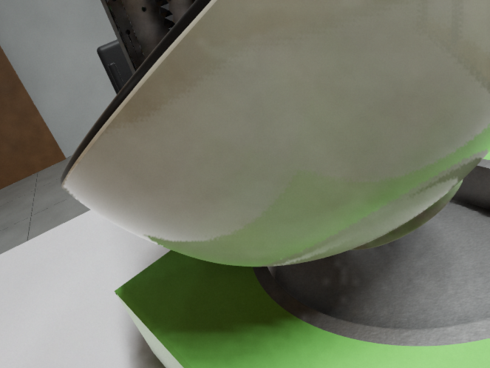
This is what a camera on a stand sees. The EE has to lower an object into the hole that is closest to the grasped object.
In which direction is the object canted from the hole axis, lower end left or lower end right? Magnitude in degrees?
26 degrees right

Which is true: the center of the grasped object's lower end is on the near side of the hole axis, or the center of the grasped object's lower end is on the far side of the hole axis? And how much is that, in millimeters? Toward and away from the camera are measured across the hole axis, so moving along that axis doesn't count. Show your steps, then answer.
Lower end at (386, 195), hole at (389, 223)
Gap along the axis ≈ 9.7 mm
Pushed straight in, it lands at (389, 223)
Its miss has a component of 0.2 px to the far side
Scale that way ≈ 2.07 px/mm
Offset = 0.2 / 2.07 = 0.1 mm
Answer: 0.1 mm to the far side

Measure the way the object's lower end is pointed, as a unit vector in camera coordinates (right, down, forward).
[0.69, 0.68, 0.25]

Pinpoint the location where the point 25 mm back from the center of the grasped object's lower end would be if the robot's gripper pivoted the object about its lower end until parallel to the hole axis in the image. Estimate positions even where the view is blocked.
(376, 110)
